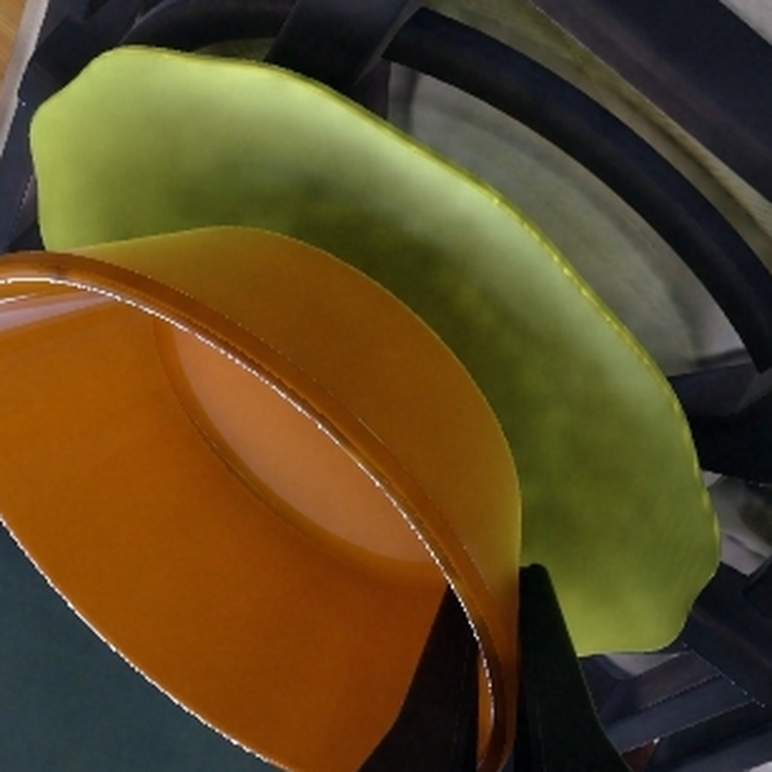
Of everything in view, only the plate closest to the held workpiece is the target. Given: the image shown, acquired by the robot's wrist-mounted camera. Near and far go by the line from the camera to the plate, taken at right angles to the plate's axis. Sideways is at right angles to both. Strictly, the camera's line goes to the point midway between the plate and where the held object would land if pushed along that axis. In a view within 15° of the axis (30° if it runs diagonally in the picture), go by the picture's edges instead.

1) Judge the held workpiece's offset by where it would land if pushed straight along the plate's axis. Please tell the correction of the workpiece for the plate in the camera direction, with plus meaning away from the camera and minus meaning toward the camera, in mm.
+4 mm
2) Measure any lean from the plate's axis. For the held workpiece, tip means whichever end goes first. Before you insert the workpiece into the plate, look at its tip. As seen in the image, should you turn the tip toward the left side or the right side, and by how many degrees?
The left side, 2.5 degrees
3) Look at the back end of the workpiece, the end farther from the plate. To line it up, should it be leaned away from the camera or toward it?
Away
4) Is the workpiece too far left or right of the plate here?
right
